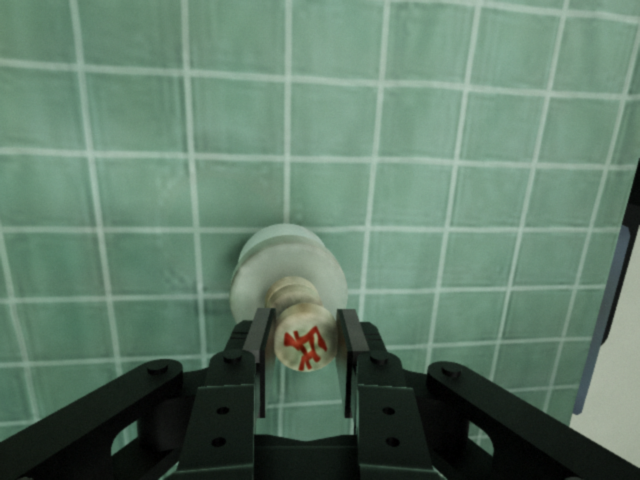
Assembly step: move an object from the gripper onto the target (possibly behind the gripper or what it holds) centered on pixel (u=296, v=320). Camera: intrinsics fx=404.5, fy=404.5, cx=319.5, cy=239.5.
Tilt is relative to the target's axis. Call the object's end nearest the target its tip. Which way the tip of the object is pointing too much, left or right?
It points too much to the right.

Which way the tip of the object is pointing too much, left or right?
It points too much to the right.

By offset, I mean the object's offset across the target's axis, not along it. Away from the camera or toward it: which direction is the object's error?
Toward the camera.

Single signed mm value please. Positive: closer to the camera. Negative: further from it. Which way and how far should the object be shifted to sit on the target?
-1.0

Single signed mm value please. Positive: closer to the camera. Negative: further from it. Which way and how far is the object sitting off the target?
1.0

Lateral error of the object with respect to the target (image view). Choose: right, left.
Right

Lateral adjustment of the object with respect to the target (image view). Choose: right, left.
Left
